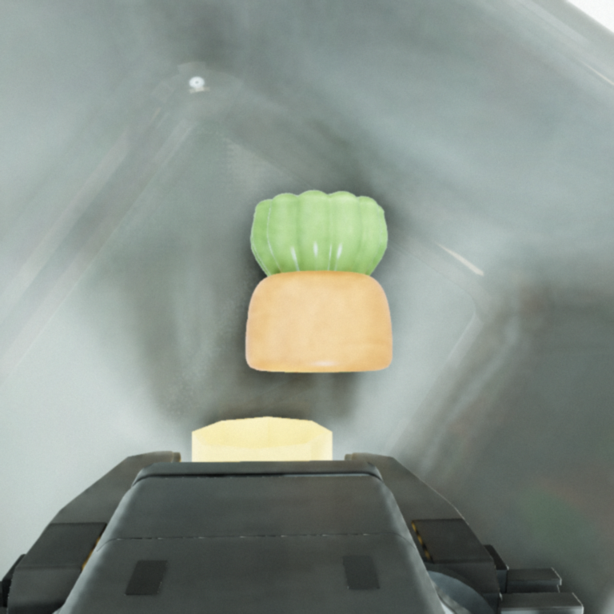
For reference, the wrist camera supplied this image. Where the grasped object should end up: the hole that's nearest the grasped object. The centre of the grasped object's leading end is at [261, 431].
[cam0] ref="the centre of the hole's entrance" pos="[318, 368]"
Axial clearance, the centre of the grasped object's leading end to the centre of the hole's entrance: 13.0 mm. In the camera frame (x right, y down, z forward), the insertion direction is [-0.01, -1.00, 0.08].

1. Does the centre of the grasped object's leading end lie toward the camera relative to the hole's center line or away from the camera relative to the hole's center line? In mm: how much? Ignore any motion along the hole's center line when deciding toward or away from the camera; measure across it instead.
Unclear from this view: somewhere between 28.0 mm toward and 11.0 mm toward. A closer look or another angle would help.

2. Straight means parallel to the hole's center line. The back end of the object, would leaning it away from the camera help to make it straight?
No

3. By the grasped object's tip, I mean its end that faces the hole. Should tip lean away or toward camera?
away
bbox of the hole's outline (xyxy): [259, 366, 380, 371]
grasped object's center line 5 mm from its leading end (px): [262, 453]
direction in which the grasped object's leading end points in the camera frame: [-0.01, -1.00, -0.01]
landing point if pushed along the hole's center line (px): [261, 371]
